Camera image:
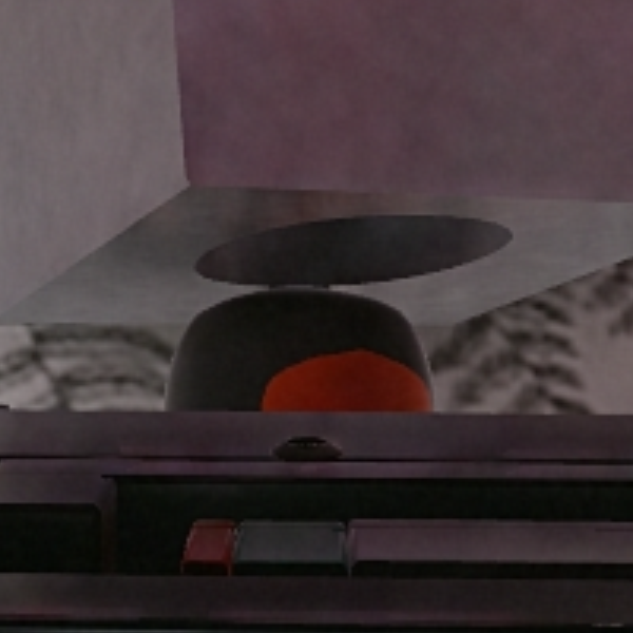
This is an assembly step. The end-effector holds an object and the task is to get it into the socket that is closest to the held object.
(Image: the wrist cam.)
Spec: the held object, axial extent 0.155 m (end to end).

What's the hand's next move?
Tilt the object's back end 4 degrees right, pivoting on its leading end. Move the object 4.9 mm right and 2.4 mm toward the camera. Then slide it straight in.

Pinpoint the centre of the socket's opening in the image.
(352, 254)

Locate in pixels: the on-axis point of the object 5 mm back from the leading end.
(297, 351)

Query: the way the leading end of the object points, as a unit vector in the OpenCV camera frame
[0.00, -0.97, 0.25]

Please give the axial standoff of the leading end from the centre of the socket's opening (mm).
2.5 mm

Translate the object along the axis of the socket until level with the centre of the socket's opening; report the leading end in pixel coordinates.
(294, 265)

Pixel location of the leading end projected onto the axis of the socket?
(355, 283)
